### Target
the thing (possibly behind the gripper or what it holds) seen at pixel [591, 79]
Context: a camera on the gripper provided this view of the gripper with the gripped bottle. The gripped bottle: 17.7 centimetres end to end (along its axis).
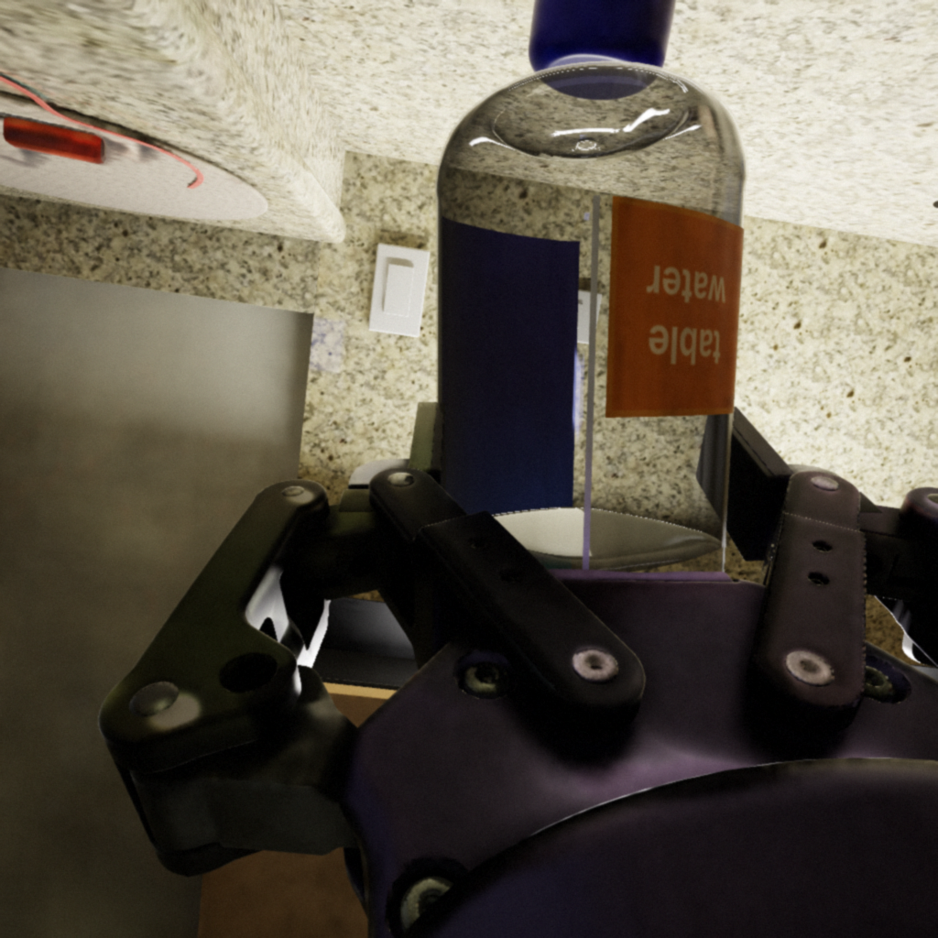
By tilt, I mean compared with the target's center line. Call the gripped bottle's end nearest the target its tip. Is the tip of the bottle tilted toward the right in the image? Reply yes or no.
no
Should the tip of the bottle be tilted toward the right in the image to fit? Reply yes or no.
yes
